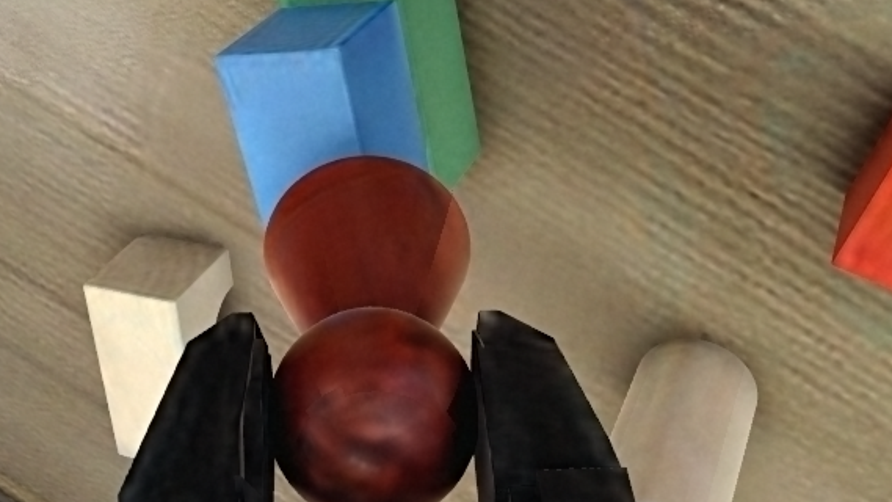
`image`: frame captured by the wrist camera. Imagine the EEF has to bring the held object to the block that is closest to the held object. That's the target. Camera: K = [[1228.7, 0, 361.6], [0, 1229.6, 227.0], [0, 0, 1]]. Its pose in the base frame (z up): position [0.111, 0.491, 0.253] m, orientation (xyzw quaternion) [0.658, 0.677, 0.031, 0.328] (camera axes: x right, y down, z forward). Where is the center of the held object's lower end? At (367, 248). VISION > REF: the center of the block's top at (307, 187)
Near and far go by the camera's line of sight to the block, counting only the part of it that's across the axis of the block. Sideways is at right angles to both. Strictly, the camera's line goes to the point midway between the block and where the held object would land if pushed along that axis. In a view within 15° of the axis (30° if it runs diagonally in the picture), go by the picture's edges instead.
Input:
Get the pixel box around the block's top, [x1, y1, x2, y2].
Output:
[211, 47, 399, 313]
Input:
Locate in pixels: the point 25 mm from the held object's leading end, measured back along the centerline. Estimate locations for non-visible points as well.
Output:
(369, 312)
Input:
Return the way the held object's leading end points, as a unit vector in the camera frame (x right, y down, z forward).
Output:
[-0.01, -0.42, 0.91]
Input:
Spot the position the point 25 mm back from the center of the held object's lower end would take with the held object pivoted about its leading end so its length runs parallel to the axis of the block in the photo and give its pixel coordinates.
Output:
(309, 318)
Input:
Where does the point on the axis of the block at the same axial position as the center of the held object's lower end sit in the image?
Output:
(279, 216)
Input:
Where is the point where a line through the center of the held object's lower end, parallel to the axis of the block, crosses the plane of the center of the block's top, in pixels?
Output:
(392, 217)
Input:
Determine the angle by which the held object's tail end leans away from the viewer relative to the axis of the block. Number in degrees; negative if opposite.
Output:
-20
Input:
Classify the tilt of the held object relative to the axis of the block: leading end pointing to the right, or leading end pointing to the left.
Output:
left
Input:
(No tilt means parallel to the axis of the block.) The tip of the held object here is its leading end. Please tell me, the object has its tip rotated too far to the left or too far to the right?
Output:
Too far to the left.
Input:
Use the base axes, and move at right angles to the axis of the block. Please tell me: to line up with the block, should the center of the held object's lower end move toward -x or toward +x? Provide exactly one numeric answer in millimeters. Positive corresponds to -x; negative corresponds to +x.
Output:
+4
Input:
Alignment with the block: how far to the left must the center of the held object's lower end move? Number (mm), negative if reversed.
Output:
+17
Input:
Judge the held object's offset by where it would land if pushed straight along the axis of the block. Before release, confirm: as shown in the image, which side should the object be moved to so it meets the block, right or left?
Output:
Left
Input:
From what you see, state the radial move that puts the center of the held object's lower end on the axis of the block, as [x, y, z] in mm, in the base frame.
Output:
[-4.3, -18.3, 0.0]
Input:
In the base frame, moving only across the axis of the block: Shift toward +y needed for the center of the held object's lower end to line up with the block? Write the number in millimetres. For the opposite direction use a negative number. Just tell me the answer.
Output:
-18
